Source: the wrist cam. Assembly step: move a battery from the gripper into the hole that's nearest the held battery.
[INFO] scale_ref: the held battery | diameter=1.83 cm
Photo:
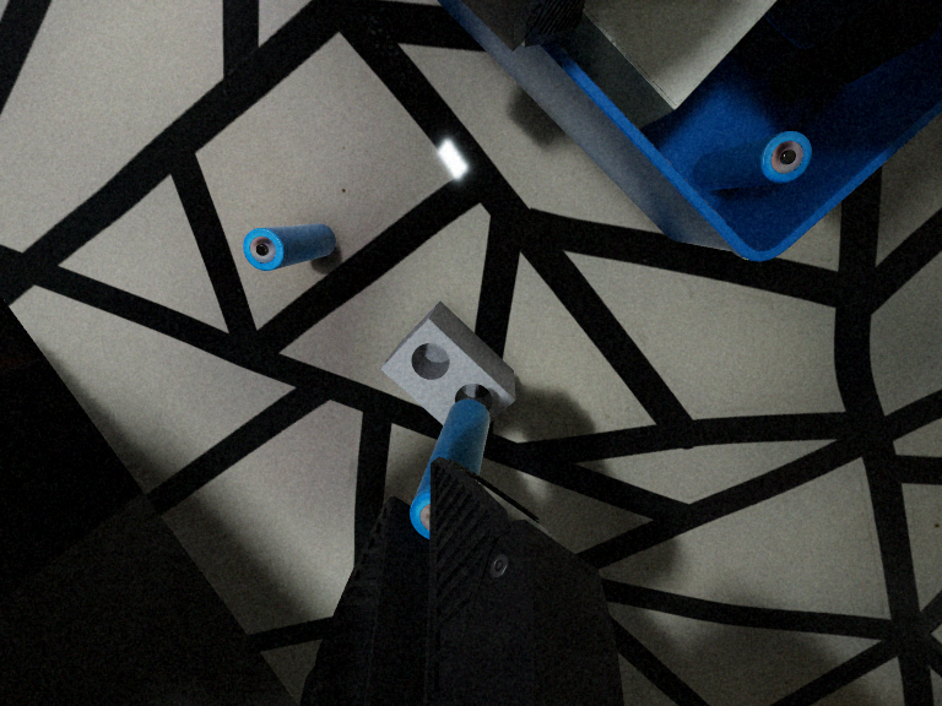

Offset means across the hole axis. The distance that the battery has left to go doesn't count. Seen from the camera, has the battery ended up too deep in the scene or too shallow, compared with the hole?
Too shallow
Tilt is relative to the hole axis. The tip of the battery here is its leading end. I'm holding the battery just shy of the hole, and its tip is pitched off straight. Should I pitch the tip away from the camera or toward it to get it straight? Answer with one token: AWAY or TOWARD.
AWAY
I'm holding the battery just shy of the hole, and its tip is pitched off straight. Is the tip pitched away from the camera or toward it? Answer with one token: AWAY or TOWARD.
TOWARD
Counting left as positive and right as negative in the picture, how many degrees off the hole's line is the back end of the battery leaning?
3.7°
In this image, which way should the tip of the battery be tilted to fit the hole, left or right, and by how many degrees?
Left, 3.7 degrees
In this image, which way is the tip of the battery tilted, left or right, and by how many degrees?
Right, 3.7 degrees
